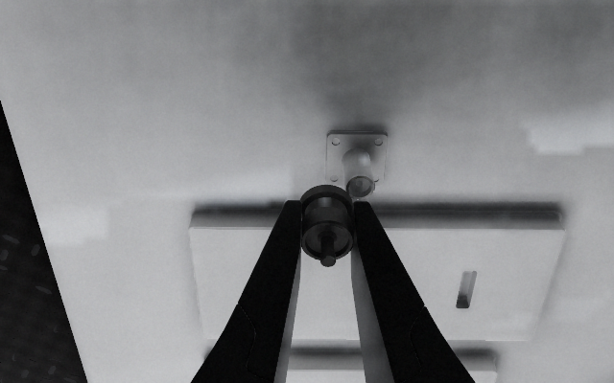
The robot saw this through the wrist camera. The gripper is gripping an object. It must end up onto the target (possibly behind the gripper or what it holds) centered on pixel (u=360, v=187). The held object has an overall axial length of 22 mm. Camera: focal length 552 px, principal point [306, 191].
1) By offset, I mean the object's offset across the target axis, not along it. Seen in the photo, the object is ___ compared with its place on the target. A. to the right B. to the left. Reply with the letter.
B

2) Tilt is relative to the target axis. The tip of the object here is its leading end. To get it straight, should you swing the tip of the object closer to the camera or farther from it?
farther

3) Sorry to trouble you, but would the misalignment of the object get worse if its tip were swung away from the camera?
No

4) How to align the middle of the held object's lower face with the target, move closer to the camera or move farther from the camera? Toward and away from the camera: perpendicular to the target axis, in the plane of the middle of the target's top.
closer

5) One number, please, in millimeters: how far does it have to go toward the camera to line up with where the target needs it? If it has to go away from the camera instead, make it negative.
+2.9 mm
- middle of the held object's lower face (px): [325, 205]
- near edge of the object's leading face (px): [322, 183]
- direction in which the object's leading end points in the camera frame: [0.00, -0.60, 0.80]
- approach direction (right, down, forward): [0.00, -0.54, 0.84]
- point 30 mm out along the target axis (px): [371, 258]
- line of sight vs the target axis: 33°
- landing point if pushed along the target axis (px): [325, 200]
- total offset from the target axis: 10.3 mm
